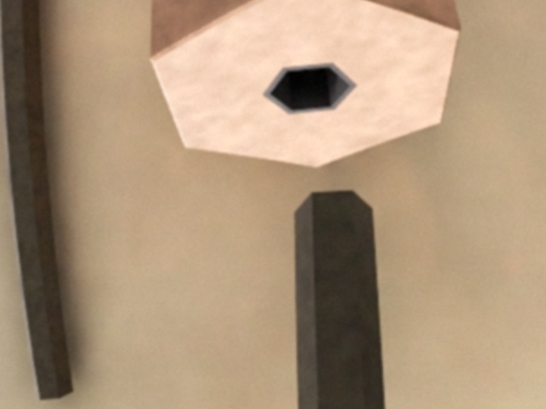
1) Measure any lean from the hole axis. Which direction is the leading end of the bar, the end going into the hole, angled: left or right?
right
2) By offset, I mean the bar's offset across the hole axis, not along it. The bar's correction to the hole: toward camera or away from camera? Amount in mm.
Away from camera, 4.7 mm.
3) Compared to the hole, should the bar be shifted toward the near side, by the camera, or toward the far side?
Toward the far side, 4.7 mm.
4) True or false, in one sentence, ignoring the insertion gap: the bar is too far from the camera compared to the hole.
False, it is not too far from the camera.
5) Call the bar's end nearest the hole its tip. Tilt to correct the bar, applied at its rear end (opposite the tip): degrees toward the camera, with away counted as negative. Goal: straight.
-6.9°
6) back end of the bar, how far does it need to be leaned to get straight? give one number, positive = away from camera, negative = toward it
+6.9°
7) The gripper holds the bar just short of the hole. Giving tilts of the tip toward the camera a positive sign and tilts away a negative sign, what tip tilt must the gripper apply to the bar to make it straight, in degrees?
+6.9°
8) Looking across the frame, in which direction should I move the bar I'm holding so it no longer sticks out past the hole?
To the left.
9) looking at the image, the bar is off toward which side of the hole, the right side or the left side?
the right side
